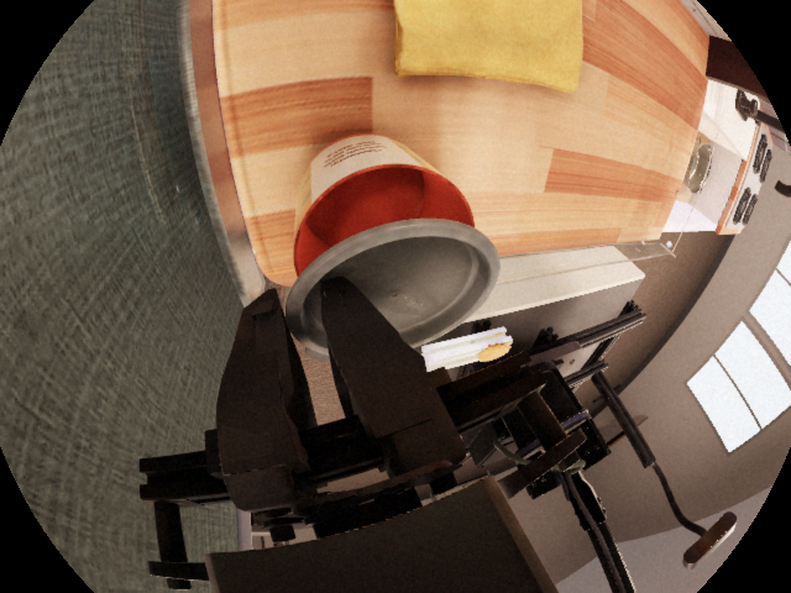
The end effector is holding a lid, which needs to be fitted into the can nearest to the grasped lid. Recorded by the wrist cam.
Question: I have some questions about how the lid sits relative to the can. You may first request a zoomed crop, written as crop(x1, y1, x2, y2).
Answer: crop(210, 100, 530, 420)
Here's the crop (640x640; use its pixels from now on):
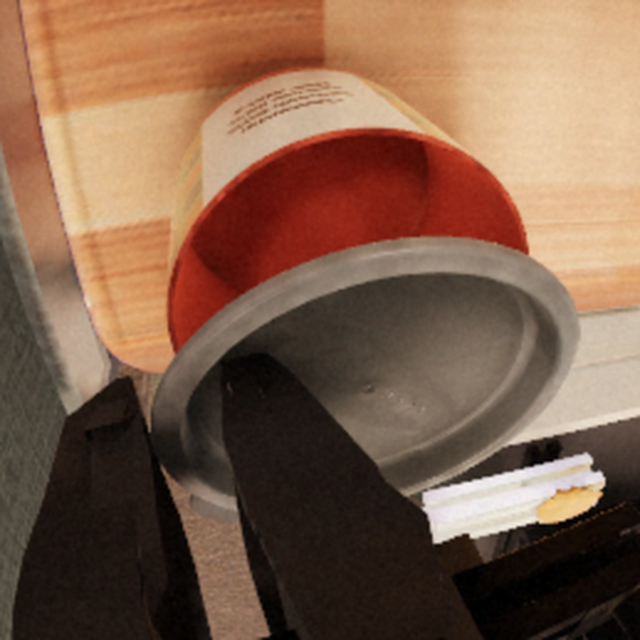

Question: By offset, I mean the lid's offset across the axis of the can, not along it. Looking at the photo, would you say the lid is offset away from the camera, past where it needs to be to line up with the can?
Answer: Yes

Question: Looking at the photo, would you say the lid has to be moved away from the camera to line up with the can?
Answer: No

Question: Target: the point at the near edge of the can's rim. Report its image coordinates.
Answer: (293, 149)

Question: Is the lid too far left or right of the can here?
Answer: left

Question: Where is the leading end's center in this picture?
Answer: (366, 383)

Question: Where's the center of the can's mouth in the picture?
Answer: (359, 312)

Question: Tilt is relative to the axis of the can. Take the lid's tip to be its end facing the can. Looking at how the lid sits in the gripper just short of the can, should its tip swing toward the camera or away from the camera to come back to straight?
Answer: Its tip should swing 13° away from the camera.

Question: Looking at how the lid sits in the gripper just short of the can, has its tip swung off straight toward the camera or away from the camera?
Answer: Its tip has swung 13° toward the camera.

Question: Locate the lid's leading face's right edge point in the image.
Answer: (532, 322)

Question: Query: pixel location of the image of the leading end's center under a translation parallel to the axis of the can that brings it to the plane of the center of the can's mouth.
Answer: (347, 334)

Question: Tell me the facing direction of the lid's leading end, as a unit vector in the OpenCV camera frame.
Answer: [-0.27, -0.80, 0.54]

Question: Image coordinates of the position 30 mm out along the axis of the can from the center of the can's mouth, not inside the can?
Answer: (415, 439)

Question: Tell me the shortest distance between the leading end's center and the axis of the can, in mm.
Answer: 4.8
